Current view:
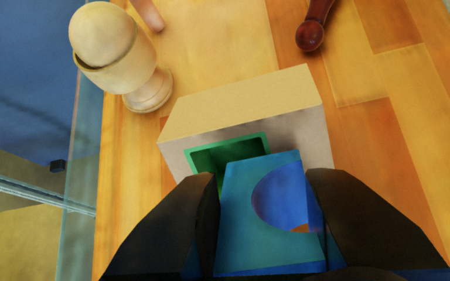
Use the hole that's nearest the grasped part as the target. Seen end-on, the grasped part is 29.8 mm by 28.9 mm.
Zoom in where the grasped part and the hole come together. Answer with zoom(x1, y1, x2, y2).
zoom(170, 41, 410, 281)
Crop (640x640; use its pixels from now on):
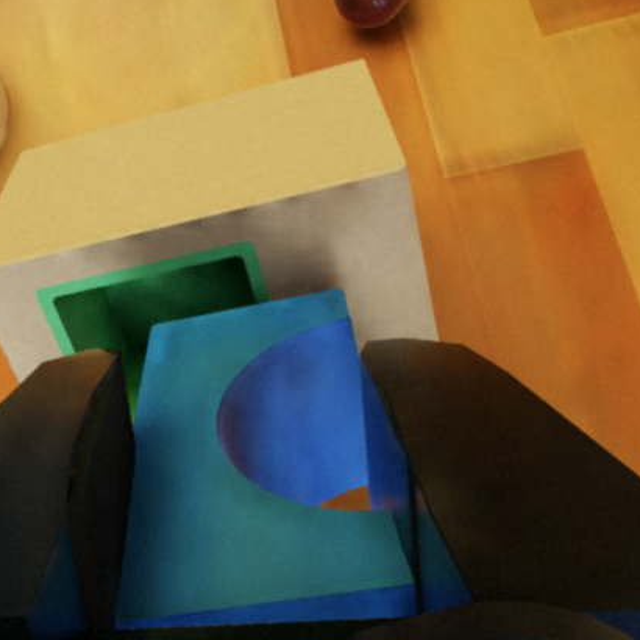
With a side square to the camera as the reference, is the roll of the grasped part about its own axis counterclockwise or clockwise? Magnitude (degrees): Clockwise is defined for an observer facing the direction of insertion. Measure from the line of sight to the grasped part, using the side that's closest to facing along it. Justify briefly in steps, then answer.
Across its leading end, its midline runs from (172, 401) to (359, 368)
Square to the camera, that would run from (170, 388) to (361, 381)
So it's rolled about 9° counterclockwise
Answer: Counterclockwise, 9 deg
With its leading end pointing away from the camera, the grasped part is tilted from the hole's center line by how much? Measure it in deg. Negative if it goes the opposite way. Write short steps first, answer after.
If it were straight, the grasped part would be seen about 40° from end-on
It's seen about 31° from end-on
Its back end leans 40 - 31 = 9° closer to the camera, so its leading end points farther from the camera
Answer: 9
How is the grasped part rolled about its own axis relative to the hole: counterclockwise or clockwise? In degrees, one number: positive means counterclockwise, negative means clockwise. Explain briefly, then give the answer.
Across its leading end, its midline runs from (172, 401) to (359, 368)
Matched to the hole, that would run from (173, 404) to (359, 365)
So it's rolled about 2° clockwise
Answer: -2
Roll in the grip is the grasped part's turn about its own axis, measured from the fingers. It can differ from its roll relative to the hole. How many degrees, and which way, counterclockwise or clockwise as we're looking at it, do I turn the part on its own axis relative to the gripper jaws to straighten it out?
7 degrees clockwise
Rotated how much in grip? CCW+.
+7°
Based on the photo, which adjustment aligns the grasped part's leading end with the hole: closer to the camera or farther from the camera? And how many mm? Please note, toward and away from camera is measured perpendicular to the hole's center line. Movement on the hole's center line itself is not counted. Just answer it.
Closer, 2.7 mm
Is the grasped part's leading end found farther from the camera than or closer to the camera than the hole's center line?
Farther
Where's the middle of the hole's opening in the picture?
(172, 352)
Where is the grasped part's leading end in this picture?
(264, 385)
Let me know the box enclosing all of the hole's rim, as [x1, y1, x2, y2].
[50, 254, 287, 436]
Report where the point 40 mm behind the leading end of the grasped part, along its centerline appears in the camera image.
(274, 566)
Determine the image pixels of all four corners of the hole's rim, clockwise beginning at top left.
(50, 298), (241, 254), (287, 404), (112, 436)
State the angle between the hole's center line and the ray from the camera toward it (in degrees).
38 deg
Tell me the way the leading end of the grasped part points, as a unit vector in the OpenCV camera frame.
[0.09, -0.40, 0.91]
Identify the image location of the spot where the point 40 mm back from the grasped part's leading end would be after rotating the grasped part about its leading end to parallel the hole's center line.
(275, 602)
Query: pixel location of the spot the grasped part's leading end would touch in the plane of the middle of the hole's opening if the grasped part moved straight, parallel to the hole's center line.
(263, 368)
